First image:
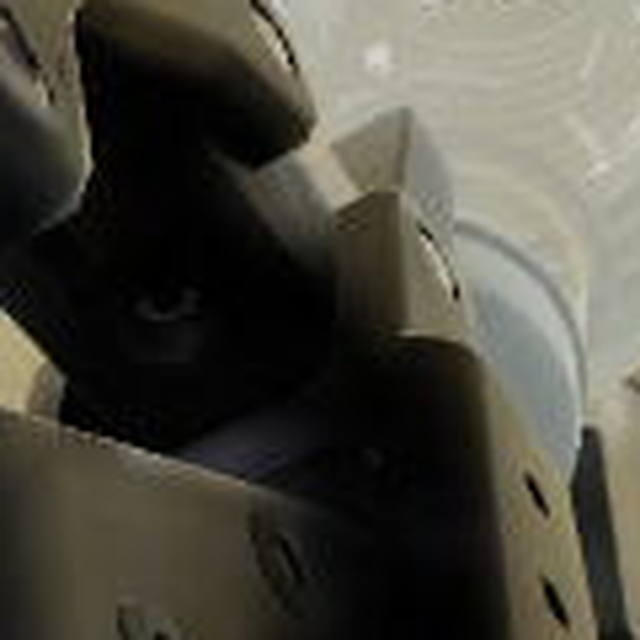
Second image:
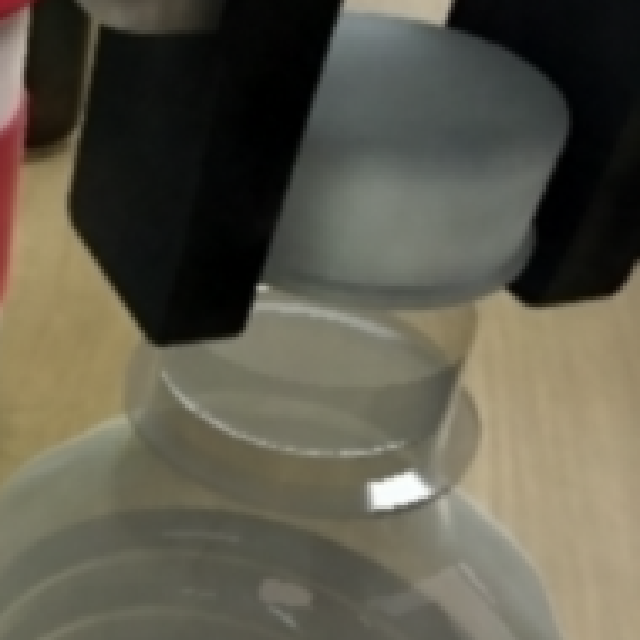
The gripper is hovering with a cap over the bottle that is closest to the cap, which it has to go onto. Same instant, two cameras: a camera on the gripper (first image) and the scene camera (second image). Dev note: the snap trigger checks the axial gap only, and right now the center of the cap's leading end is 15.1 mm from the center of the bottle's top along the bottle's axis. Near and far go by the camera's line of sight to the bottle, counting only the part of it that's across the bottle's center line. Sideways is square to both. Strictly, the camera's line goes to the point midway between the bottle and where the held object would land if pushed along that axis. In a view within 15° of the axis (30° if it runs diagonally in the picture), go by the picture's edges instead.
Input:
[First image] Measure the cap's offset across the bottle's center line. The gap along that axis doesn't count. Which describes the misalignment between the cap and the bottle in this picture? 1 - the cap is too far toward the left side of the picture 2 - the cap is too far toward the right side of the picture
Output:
1
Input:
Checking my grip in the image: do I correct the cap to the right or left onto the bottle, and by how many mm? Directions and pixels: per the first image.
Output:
Right, 2 mm
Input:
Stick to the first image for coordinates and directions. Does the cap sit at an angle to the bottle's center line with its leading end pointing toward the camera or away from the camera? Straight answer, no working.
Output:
away
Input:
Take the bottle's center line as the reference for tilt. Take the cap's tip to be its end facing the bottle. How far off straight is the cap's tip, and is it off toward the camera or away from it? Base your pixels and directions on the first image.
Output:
5°, away from the camera
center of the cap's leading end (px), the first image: [410, 377]
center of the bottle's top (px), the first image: [443, 301]
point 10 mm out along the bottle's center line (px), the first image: [439, 351]
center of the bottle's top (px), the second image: [301, 363]
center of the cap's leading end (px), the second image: [333, 207]
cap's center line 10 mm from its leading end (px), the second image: [369, 100]
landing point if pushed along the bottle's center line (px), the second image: [302, 349]
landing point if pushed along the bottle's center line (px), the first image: [418, 300]
